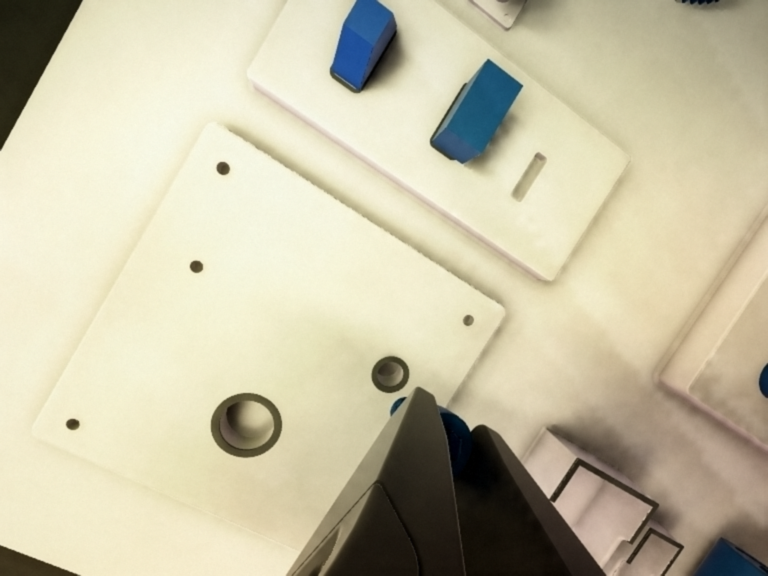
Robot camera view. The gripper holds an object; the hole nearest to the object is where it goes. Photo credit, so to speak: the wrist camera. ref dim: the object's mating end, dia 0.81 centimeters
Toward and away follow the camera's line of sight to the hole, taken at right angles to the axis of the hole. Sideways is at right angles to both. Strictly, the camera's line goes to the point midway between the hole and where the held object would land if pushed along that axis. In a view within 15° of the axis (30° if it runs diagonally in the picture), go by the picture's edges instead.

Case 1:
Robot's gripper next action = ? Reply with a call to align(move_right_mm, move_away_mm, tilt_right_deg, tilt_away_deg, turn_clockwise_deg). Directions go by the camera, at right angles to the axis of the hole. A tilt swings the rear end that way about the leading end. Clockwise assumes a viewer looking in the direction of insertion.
align(0.2, -0.2, -9, 11, 0)
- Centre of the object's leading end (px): (404, 412)
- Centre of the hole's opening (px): (390, 374)
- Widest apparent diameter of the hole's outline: 27 px
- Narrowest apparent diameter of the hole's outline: 25 px
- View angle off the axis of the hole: 23°
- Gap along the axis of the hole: 26 mm
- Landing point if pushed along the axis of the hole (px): (390, 375)
